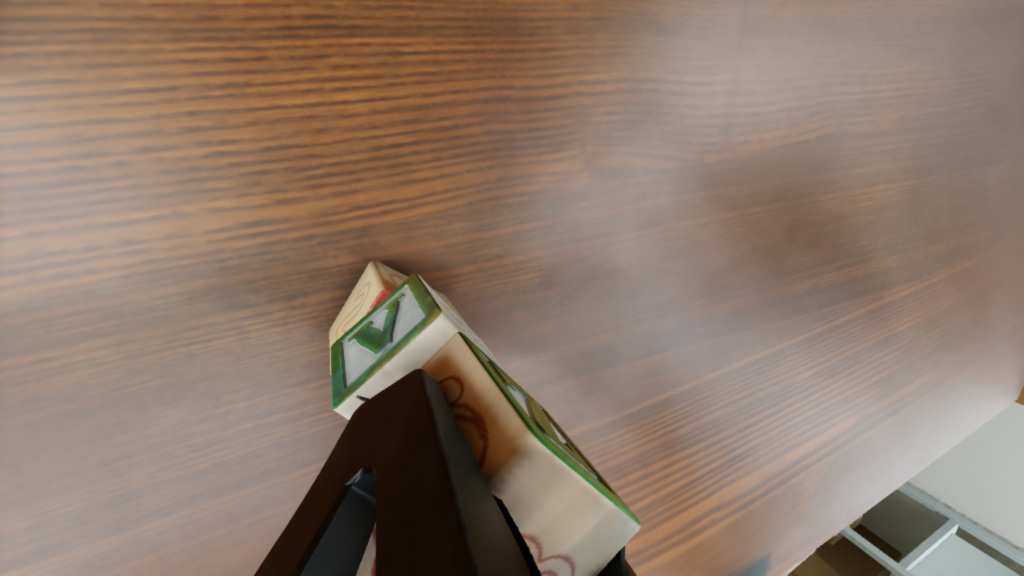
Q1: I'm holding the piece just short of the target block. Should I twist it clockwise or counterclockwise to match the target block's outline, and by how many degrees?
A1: Clockwise, 2 degrees.

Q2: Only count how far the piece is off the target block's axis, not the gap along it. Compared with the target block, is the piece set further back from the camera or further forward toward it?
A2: Further forward

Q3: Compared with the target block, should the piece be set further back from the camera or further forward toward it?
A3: Further back

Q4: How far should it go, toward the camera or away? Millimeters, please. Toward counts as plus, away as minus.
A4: -2.5 mm
